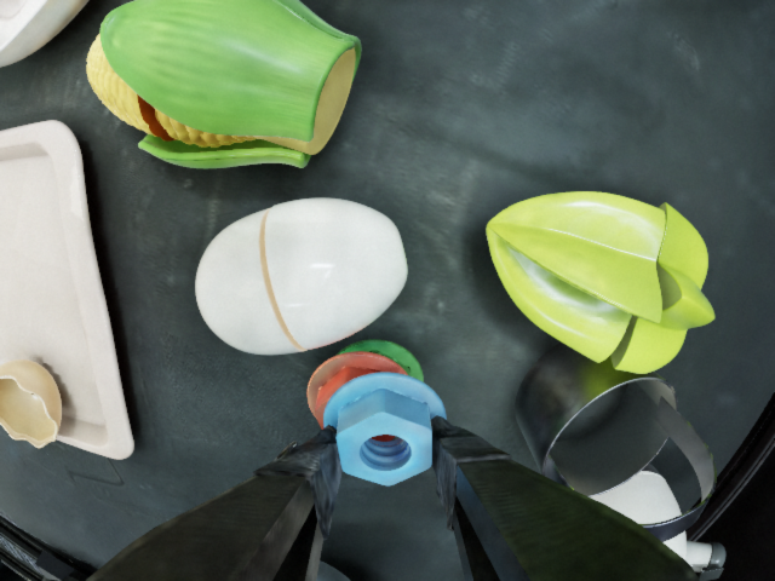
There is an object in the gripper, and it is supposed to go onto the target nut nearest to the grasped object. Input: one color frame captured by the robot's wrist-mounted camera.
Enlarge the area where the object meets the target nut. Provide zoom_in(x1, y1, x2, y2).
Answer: zoom_in(250, 290, 470, 510)
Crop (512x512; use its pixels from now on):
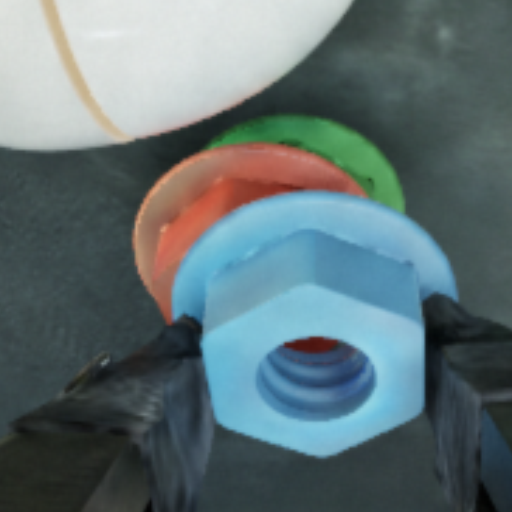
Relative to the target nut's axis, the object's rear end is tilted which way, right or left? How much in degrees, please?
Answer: left, 0.3°
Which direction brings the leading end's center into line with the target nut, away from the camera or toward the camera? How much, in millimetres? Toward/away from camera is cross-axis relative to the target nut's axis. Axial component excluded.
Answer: away, 3 mm
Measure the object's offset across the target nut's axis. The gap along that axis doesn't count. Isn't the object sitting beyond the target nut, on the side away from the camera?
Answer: No
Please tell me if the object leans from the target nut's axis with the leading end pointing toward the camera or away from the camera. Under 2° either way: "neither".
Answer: neither
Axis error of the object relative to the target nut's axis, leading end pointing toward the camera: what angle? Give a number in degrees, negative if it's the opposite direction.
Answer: -0.8
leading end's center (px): (314, 306)
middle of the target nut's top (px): (256, 309)
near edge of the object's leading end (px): (319, 186)
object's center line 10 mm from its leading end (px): (315, 361)
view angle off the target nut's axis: 40.4°
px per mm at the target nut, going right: 8.0
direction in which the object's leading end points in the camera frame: [-0.02, -0.33, 0.94]
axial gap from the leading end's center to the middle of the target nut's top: 3 mm
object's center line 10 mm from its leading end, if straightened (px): (316, 362)
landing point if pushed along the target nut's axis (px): (314, 293)
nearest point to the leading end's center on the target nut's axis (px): (255, 322)
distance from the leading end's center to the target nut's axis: 8 mm
